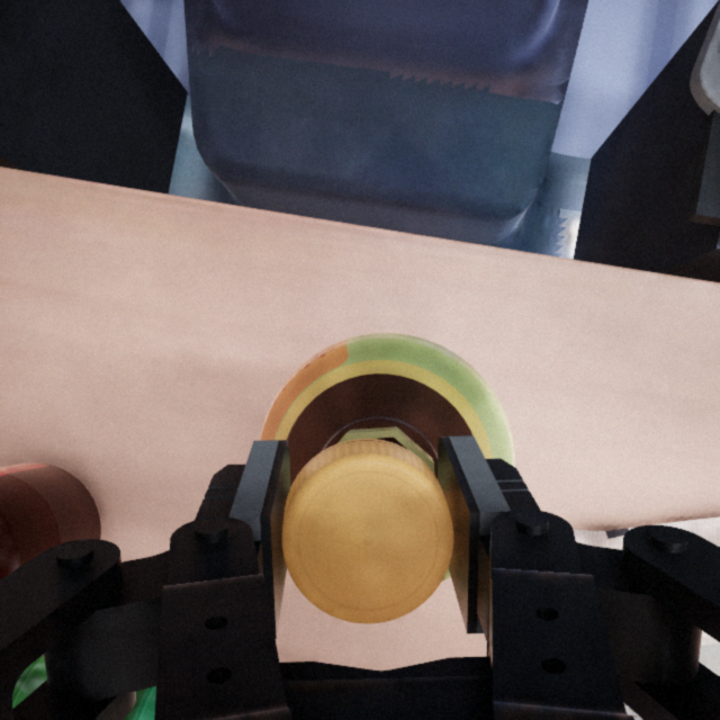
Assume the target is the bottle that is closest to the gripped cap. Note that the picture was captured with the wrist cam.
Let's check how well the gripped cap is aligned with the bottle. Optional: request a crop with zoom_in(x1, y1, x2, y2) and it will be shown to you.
zoom_in(240, 410, 530, 700)
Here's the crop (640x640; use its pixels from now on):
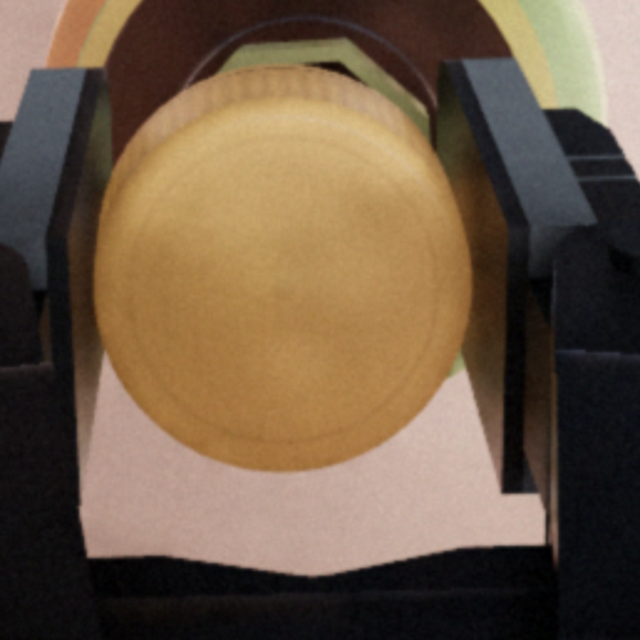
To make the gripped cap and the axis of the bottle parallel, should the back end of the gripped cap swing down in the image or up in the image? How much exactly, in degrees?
4° up
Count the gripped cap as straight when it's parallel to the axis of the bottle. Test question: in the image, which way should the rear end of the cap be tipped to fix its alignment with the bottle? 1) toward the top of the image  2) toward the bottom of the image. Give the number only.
1
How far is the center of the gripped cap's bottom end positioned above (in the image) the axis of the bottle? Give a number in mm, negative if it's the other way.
-4.4
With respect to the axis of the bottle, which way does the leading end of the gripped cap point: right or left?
left
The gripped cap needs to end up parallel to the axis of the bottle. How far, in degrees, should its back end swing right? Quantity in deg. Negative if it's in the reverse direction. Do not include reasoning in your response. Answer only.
-5
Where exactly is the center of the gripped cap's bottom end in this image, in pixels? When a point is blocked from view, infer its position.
(278, 240)
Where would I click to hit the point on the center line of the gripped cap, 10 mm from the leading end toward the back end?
(282, 268)
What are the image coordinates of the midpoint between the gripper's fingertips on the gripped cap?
(277, 188)
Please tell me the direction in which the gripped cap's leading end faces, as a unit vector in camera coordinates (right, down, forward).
[-0.02, -0.04, 1.00]
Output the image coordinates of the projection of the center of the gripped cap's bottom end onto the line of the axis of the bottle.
(297, 190)
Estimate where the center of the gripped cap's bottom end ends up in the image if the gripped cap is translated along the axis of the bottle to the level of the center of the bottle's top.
(281, 230)
